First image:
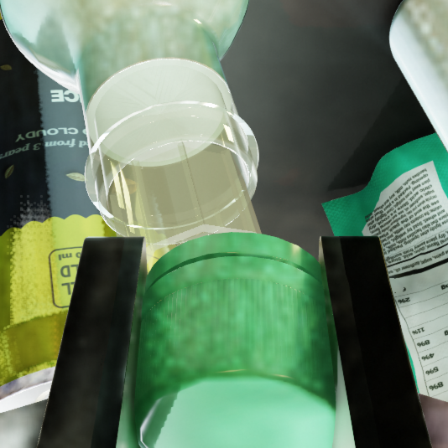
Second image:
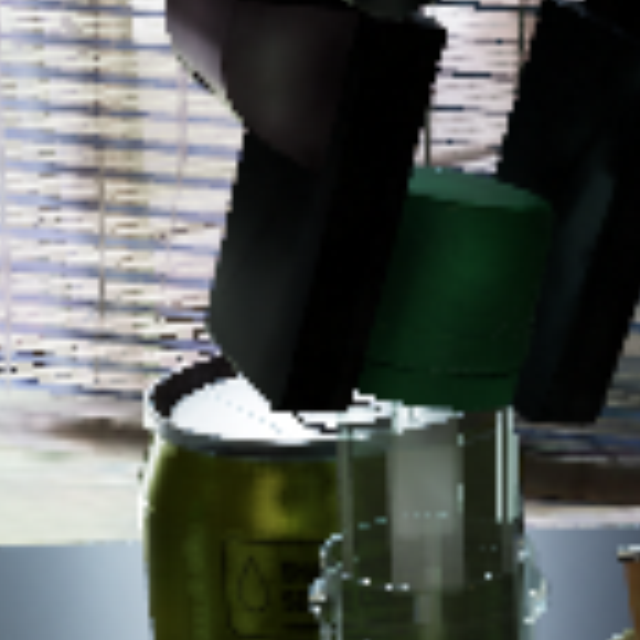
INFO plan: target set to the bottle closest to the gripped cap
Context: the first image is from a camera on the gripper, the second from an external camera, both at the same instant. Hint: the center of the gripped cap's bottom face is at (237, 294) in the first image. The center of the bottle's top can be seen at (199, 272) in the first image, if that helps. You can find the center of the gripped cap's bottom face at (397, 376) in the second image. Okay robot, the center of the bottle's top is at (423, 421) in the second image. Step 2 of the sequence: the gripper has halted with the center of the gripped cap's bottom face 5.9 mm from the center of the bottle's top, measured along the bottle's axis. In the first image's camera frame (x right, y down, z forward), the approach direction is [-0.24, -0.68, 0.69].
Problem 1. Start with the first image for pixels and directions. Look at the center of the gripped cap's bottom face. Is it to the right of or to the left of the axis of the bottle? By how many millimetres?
4 mm right
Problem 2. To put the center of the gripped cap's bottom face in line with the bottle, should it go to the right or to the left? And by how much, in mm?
4 mm left
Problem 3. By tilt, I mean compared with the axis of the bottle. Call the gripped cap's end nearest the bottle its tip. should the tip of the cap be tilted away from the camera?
no
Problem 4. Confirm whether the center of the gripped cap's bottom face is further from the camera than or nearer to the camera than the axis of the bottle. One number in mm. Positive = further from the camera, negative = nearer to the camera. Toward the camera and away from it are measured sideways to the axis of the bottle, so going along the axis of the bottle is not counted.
-1
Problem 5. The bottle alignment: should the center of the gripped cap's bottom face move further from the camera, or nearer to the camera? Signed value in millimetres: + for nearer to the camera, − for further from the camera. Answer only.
-1
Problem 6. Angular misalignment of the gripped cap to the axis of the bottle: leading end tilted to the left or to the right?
Right
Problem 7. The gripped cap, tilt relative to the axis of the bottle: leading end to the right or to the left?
Right
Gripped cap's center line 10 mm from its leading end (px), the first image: (237, 360)
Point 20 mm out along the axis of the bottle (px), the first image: (232, 405)
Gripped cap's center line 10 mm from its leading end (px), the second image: (417, 280)
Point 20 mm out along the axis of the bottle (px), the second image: (418, 230)
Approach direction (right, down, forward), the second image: [0.07, 0.88, 0.47]
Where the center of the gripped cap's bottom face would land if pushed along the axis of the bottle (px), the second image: (399, 431)
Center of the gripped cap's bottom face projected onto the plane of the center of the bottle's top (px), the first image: (227, 259)
